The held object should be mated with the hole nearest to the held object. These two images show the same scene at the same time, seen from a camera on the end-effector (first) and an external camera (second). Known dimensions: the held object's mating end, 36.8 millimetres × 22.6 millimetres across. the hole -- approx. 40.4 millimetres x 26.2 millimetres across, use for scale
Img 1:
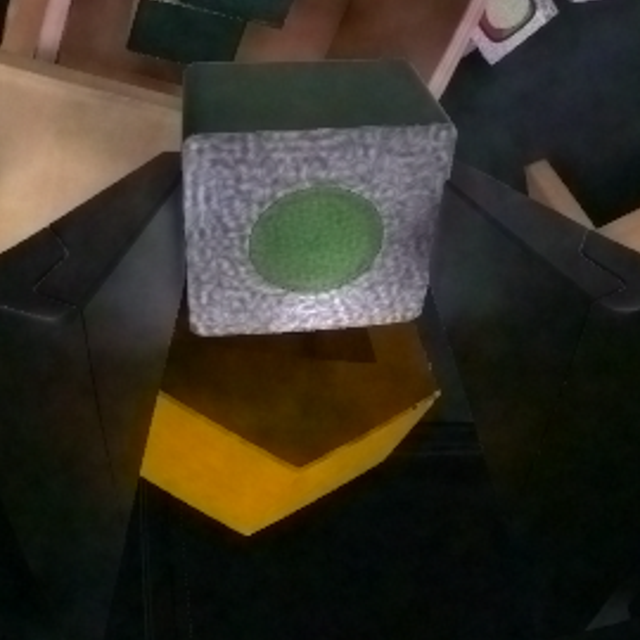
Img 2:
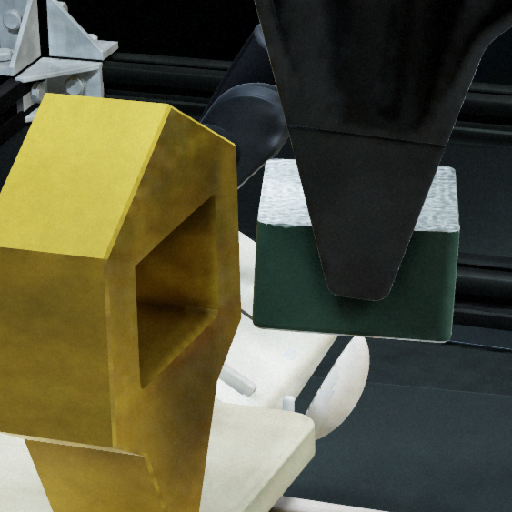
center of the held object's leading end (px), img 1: [298, 286]
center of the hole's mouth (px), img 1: [270, 302]
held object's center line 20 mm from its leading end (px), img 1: [303, 190]
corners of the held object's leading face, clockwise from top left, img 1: [190, 251], [387, 240], [419, 321], [192, 338]
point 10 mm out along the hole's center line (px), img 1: [288, 267]
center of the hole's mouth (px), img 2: [178, 290]
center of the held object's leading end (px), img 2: [257, 242]
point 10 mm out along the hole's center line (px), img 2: [226, 296]
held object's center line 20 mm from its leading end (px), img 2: [362, 248]
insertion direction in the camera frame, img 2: [-0.91, -0.12, 0.39]
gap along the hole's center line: 16 mm
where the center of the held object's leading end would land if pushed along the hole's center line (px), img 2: [180, 234]
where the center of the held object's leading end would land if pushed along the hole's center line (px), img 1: [266, 344]
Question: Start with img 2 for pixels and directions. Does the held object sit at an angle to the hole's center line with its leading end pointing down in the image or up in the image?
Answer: down
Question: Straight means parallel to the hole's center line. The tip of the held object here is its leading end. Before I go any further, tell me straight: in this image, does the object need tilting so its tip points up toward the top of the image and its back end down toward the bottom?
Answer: Yes
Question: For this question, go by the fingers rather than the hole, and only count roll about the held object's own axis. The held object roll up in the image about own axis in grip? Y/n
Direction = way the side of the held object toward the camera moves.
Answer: no
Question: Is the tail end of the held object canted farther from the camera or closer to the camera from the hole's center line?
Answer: farther
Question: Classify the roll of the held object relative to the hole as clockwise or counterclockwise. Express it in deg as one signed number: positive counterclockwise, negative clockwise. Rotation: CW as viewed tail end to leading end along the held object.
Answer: -2
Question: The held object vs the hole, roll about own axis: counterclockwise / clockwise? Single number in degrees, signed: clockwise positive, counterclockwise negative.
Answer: 2
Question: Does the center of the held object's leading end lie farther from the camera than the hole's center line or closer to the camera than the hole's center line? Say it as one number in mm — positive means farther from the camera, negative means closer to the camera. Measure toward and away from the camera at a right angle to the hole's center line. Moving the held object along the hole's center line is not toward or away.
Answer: -2
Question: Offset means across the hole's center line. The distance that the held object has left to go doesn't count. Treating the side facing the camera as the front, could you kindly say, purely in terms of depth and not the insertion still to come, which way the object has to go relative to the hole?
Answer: Toward the back
